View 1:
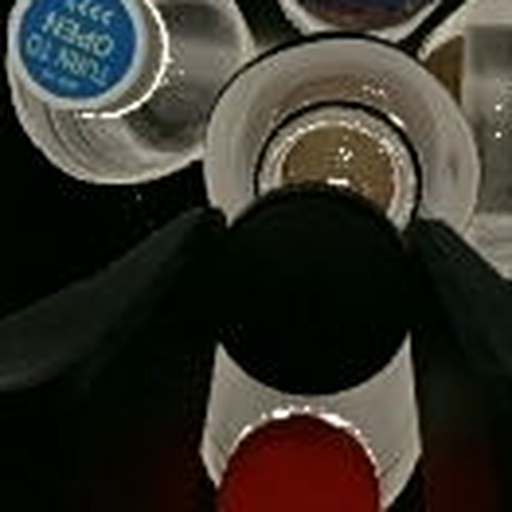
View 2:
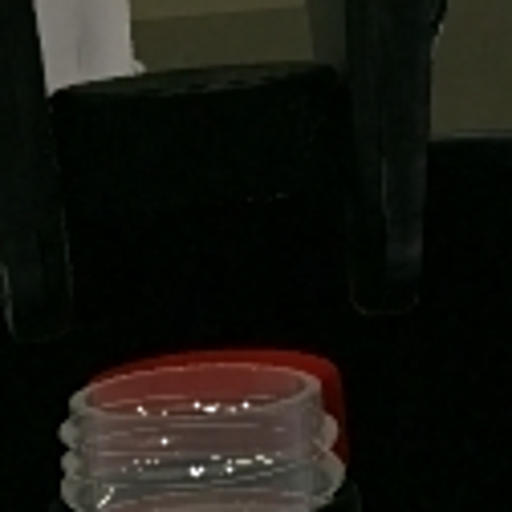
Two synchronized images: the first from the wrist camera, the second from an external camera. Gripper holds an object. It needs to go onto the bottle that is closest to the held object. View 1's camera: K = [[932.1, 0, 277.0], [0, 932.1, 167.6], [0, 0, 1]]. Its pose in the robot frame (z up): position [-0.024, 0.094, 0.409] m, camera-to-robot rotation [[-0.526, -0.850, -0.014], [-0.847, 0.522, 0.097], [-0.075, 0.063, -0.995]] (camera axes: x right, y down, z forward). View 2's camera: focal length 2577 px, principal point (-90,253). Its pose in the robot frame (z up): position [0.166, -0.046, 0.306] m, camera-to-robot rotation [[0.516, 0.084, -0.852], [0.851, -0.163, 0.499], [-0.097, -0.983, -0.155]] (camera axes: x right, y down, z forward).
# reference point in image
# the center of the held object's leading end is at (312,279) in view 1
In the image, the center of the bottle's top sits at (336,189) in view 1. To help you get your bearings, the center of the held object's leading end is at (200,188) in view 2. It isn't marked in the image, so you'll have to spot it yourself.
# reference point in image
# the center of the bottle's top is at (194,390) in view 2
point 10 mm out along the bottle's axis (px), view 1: (335,194)
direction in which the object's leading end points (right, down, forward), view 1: [0.07, -0.09, 0.99]
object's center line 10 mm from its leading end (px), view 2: (192,92)
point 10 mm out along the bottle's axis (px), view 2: (186,291)
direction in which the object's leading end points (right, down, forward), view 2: [0.10, 0.99, 0.13]
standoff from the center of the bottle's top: 18 mm
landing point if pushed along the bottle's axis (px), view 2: (215,362)
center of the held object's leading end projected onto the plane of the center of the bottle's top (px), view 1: (316,259)
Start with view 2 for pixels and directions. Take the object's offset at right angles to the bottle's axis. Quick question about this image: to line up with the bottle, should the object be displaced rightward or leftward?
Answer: It should be displaced leftward.
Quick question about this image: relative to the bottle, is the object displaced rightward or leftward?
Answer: It's displaced rightward.
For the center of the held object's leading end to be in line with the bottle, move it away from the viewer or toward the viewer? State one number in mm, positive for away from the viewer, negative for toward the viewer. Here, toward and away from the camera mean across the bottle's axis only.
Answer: -12
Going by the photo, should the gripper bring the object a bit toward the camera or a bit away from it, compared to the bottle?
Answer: A bit toward the camera, 12 mm.
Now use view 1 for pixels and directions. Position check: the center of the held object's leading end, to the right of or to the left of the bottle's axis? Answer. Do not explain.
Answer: left
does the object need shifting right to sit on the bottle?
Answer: yes
